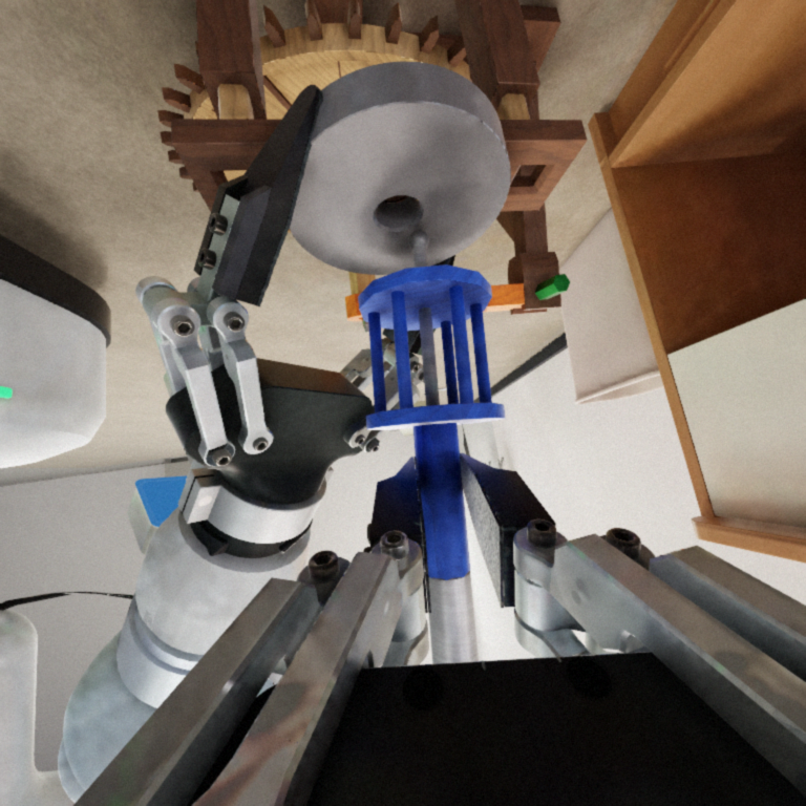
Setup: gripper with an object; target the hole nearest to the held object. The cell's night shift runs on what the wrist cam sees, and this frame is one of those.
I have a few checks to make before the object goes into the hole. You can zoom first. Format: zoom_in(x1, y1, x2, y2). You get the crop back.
zoom_in(330, 160, 480, 310)
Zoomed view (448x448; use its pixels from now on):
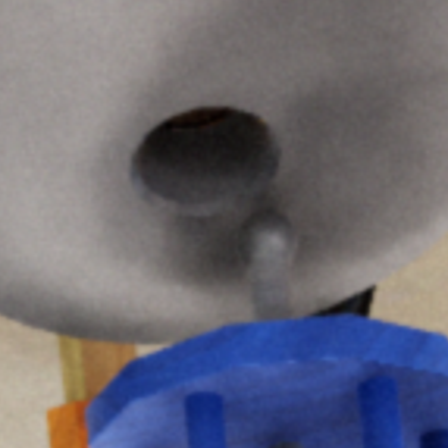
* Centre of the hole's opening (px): [205, 165]
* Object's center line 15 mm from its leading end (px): [273, 322]
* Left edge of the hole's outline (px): [136, 180]
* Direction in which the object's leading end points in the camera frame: [-0.08, -0.99, 0.11]
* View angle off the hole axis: 52°
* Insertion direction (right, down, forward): [-0.14, -0.97, 0.18]
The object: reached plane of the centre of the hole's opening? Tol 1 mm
Yes
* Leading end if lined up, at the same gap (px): [206, 170]
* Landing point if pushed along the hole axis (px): [262, 209]
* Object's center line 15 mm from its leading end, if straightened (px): [281, 317]
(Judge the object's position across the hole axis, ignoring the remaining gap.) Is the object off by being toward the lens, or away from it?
Away from the lens, 10 mm.
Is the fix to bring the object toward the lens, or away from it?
Toward the lens, 10 mm.
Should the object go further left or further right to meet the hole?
left
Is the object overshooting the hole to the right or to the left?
right
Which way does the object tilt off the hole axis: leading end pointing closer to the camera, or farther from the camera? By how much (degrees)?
4° closer
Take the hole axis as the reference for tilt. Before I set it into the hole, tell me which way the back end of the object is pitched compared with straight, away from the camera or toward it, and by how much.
Away from the camera by 4°
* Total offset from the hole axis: 12 mm
